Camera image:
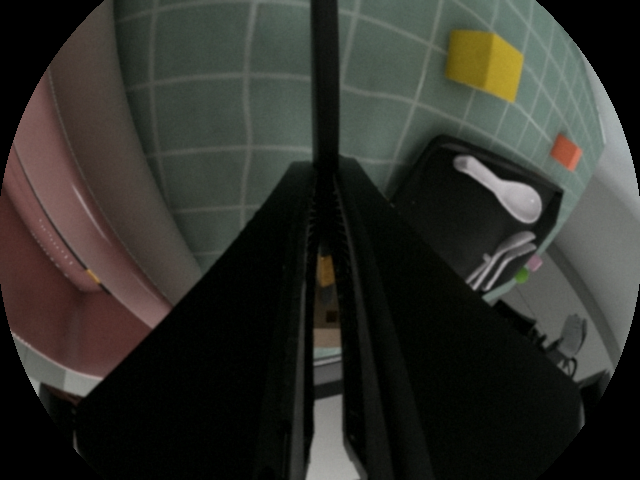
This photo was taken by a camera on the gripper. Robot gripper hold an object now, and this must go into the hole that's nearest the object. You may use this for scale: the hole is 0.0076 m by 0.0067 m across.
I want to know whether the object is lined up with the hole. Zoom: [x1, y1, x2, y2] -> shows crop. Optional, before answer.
[270, 250, 370, 350]
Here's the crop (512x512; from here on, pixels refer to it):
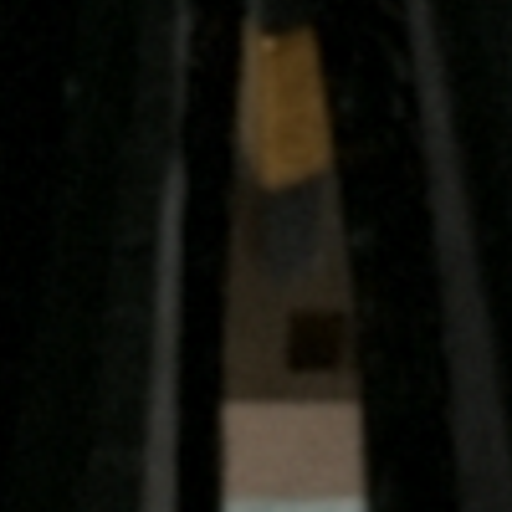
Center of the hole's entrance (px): (316, 341)
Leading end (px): (281, 253)
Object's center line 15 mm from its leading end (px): (282, 167)
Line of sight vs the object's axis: 28°
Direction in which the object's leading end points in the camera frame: [0.01, 0.69, 0.73]
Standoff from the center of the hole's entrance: 18.5 mm
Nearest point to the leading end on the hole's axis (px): (323, 256)
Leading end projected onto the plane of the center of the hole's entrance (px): (279, 339)
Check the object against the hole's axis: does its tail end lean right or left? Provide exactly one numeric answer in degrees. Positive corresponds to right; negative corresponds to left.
0
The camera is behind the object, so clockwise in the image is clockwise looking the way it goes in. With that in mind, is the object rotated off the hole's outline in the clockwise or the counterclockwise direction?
It's rotated off in the counterclockwise direction.
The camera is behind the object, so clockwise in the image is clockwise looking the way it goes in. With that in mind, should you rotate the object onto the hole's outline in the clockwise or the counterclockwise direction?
Rotate it in the clockwise direction.
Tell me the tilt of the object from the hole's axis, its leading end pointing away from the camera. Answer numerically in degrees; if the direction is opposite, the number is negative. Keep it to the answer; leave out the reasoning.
+2
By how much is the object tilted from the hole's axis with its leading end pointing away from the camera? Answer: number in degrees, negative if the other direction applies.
+2
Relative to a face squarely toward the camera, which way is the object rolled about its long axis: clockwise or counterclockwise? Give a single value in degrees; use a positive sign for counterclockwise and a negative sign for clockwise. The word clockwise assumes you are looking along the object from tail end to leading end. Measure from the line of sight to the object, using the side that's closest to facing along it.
+23
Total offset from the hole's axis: 3.8 mm
